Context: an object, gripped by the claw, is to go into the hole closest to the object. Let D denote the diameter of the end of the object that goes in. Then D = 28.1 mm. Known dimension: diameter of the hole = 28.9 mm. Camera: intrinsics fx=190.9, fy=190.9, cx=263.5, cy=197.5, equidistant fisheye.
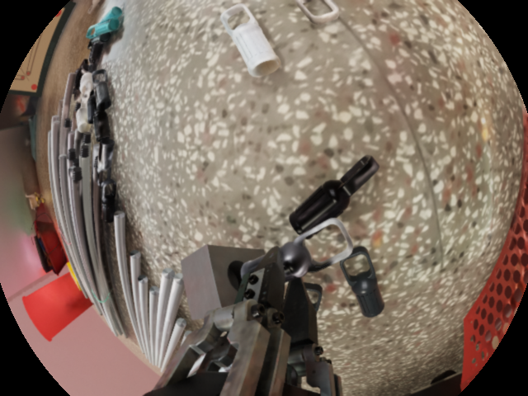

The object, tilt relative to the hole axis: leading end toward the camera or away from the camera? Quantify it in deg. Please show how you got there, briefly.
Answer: If it were straight, the object would be seen about 51° from end-on
It's seen about 56° from end-on
Its tail end leans 56 - 51 = 5° away from the camera, so its leading end points toward the camera
Answer: Toward, 5°
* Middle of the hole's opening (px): (240, 276)
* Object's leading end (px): (252, 278)
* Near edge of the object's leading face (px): (242, 282)
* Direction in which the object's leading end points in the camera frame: [-0.79, 0.51, 0.34]
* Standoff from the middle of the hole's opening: 8.6 mm
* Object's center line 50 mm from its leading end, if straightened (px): (305, 254)
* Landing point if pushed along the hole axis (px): (244, 281)
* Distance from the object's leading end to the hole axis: 5.2 mm
